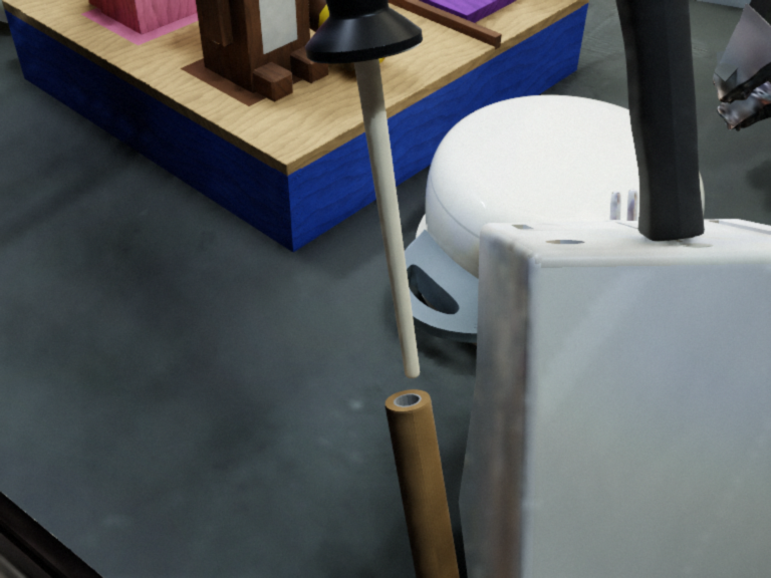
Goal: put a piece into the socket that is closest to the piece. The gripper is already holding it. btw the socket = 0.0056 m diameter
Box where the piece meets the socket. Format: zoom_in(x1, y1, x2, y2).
zoom_in(330, 250, 510, 430)
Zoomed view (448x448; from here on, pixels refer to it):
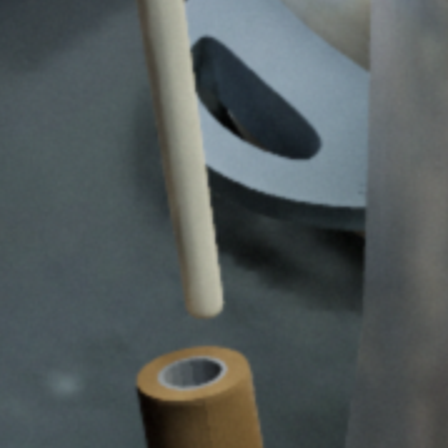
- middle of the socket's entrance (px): (192,373)
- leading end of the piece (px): (205,313)
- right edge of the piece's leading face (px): (224,310)
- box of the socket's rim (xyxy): [163, 358, 221, 387]
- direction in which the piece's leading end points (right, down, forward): [0.14, 0.89, 0.43]
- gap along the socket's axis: 2.6 mm
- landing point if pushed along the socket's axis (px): (209,337)
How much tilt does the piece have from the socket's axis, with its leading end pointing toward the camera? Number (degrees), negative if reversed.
-6
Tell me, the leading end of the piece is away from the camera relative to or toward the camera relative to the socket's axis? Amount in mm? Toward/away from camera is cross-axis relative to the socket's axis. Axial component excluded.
7.0 mm away
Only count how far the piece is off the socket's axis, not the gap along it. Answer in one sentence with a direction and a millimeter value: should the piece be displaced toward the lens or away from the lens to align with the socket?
It should be displaced 7.0 mm toward the lens.
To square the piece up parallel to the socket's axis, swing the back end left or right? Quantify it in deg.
1 degree left
